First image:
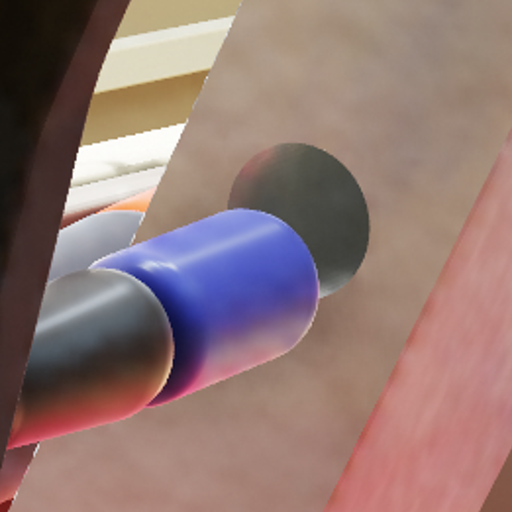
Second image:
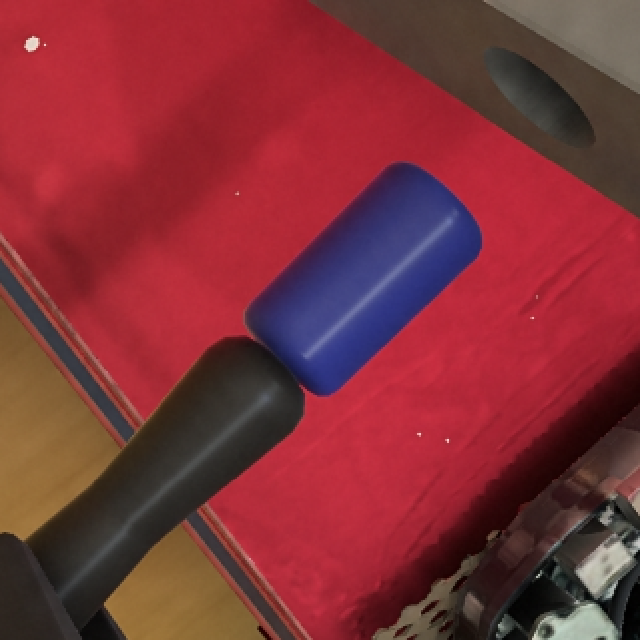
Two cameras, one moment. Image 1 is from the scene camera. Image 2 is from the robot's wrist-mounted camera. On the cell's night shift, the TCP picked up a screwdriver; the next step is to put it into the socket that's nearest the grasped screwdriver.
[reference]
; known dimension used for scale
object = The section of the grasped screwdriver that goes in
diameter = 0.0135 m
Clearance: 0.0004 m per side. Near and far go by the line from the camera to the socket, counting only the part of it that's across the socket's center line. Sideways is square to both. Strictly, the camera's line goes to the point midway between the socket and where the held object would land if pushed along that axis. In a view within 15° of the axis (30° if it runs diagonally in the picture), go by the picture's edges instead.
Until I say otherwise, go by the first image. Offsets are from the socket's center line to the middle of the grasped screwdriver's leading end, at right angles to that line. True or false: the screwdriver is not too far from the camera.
True
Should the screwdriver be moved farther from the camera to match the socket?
Yes
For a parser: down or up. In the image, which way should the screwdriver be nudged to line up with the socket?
up
